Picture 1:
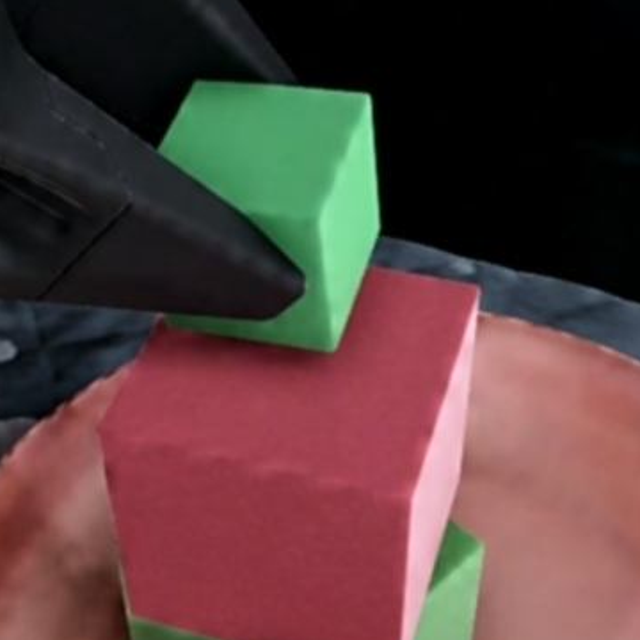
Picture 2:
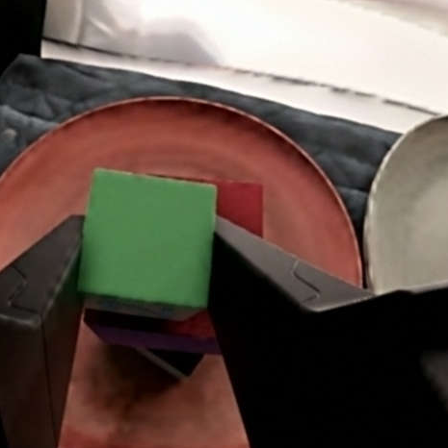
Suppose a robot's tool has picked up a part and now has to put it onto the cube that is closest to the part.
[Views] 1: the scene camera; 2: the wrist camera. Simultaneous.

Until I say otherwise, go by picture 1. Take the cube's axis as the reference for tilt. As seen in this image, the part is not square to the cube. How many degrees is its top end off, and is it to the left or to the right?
5 degrees, to the left

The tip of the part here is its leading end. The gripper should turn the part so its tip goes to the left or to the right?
So the tip goes to the left.

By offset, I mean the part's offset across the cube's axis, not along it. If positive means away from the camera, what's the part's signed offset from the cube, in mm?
+12.8 mm

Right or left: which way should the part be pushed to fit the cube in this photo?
It should be pushed to the right.

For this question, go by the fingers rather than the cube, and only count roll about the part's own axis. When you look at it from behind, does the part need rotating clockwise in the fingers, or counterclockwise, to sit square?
counterclockwise

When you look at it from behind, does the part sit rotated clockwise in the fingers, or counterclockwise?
clockwise

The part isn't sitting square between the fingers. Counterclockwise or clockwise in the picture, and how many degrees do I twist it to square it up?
Counterclockwise, 9°

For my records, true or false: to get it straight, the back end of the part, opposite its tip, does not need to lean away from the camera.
False
